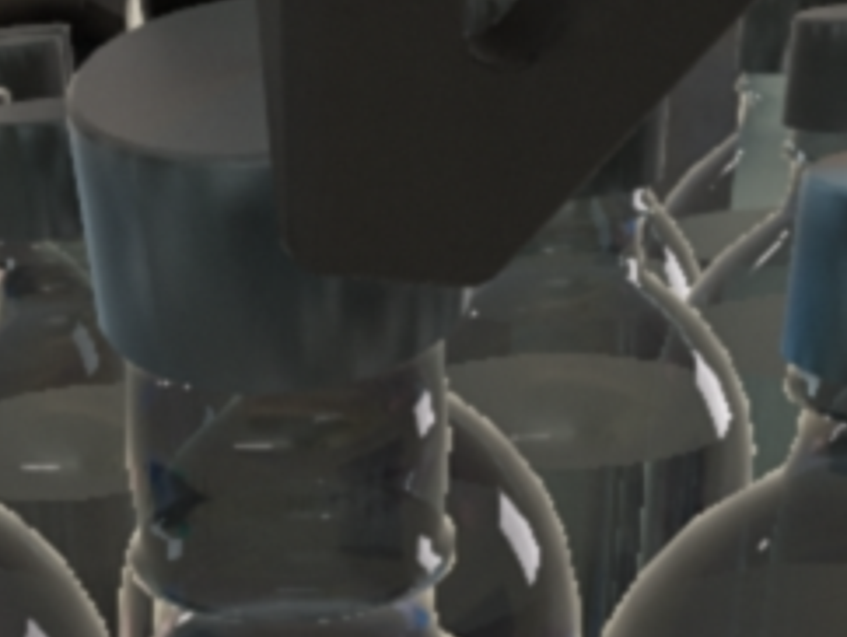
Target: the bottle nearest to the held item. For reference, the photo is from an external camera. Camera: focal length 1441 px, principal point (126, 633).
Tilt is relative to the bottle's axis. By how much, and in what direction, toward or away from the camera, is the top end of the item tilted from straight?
16° toward the camera
